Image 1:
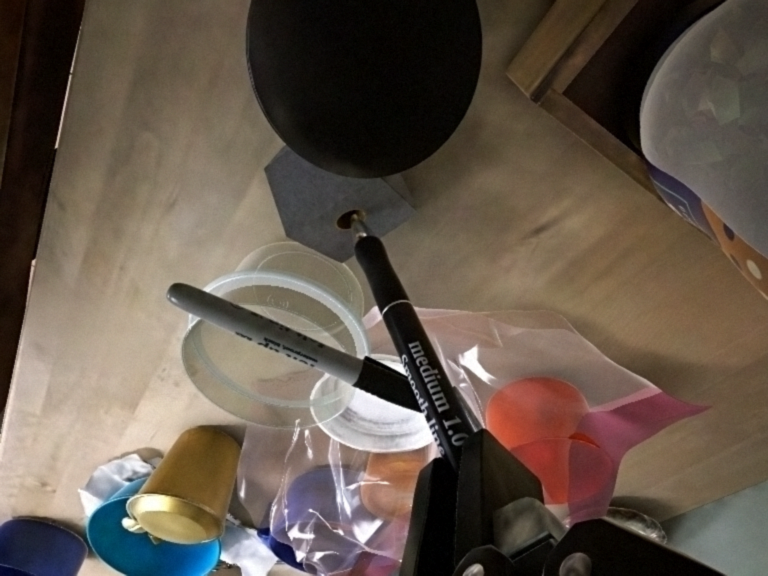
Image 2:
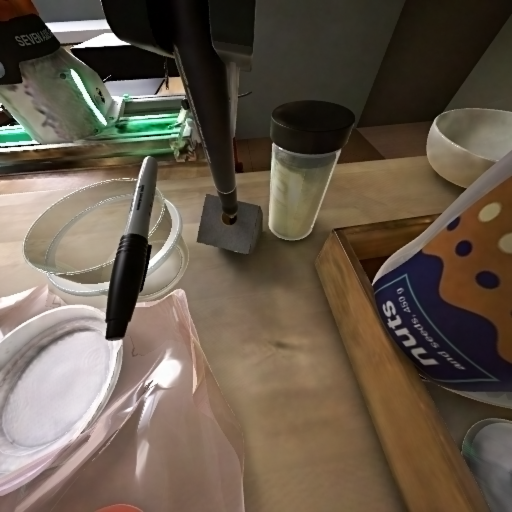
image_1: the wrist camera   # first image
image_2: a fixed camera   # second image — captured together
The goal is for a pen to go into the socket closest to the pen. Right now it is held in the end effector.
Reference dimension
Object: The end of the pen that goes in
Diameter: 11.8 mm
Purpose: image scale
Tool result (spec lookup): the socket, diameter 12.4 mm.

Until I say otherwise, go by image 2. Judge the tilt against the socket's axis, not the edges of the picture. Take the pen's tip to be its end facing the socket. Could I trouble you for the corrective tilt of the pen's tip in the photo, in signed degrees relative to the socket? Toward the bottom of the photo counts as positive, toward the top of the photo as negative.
-11°
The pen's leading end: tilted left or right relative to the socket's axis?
Left
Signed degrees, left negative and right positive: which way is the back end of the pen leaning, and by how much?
+9°
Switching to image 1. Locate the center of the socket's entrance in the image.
(351, 219)
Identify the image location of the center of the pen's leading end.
(353, 216)
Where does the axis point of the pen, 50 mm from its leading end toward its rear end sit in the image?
(395, 306)
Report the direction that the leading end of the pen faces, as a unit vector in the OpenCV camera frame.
[-0.32, -0.71, 0.62]
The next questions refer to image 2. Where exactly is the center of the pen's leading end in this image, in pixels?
(231, 216)
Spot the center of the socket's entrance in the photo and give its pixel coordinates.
(229, 217)
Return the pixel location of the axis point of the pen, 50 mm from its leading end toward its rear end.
(225, 185)
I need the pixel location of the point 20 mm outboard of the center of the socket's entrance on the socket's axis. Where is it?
(222, 214)
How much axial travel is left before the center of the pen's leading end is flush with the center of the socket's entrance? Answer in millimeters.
0.4 mm
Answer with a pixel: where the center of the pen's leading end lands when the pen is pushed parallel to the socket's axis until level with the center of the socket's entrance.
(232, 216)
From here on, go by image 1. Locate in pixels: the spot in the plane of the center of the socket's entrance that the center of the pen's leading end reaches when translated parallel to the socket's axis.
(353, 215)
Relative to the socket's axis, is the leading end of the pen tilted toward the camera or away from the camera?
Away
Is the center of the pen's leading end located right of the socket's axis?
Yes
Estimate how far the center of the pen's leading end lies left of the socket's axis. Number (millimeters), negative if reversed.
-1.6
